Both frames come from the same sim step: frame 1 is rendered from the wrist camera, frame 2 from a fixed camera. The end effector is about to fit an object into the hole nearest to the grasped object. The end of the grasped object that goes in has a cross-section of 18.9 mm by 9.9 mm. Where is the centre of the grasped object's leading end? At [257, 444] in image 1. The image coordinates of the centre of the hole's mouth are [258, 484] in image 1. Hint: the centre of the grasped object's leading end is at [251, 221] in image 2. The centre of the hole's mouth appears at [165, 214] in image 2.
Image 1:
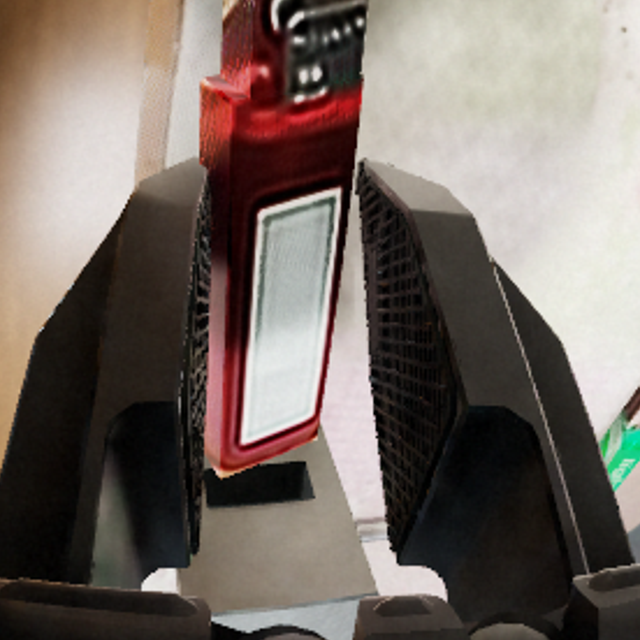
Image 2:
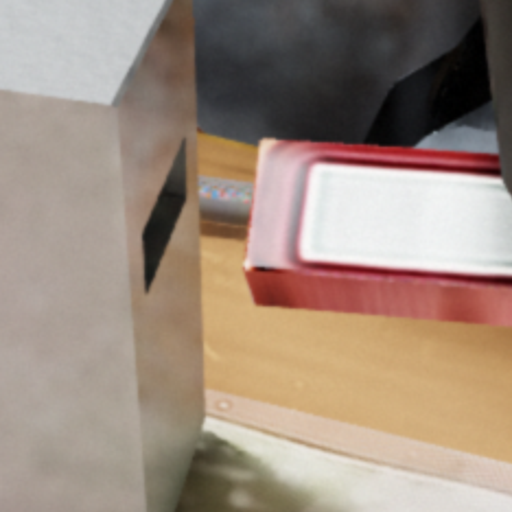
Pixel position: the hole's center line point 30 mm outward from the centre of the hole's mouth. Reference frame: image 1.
[264, 354]
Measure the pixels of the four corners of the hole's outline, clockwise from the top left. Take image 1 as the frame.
[202, 469], [305, 460], [316, 499], [207, 509]
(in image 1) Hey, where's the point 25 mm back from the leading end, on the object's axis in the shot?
[264, 335]
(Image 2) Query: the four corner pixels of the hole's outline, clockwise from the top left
[185, 135], [187, 196], [145, 297], [141, 234]
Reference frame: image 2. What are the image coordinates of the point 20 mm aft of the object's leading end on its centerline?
[409, 231]
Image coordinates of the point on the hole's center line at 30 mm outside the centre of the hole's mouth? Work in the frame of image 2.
[401, 249]
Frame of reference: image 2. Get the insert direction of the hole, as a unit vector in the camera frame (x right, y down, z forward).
[-0.99, -0.14, 0.08]
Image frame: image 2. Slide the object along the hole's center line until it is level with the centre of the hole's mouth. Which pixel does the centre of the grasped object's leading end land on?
[167, 208]
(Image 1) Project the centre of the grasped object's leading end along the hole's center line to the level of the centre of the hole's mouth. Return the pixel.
[255, 486]
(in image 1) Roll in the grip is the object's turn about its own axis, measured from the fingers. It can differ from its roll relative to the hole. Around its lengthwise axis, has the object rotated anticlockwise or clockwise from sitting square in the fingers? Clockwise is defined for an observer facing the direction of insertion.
anticlockwise
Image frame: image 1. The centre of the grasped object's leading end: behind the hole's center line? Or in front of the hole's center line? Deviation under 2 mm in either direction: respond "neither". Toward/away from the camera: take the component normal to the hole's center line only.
neither
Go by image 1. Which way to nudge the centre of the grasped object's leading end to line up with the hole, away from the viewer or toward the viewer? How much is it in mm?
away, 0.5 mm
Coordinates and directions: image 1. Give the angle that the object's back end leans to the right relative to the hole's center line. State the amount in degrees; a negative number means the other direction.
0.8
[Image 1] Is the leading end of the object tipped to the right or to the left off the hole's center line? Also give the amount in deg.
left, 0.8°
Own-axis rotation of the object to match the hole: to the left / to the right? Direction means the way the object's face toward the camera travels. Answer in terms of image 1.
left
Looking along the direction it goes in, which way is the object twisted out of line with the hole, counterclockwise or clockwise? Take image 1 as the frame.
It's twisted 19.3° counterclockwise out of line.
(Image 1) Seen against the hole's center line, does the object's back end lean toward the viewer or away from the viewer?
toward
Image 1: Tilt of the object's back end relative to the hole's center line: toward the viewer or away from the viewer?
toward
